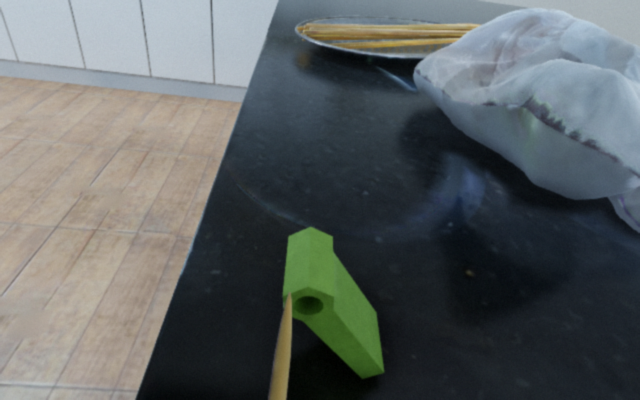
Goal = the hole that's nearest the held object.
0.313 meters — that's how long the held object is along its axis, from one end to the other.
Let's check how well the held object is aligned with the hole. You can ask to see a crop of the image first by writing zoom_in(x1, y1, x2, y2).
zoom_in(230, 240, 350, 360)
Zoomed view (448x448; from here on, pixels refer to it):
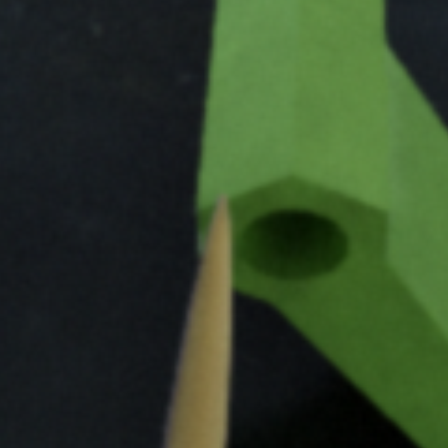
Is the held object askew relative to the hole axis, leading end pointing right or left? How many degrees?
right, 0.4 degrees
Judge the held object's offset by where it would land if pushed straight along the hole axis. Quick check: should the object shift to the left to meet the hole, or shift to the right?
It should shift to the right.
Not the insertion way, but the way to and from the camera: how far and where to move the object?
7.8 mm farther from the camera
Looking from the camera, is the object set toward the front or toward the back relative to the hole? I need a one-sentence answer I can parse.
It is set toward the front.
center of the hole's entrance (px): (293, 245)
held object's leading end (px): (223, 196)
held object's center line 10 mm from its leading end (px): (213, 292)
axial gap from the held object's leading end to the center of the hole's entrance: 1.4 mm
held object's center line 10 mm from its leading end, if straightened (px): (214, 301)
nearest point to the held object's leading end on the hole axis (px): (293, 259)
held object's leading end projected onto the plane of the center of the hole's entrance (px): (224, 182)
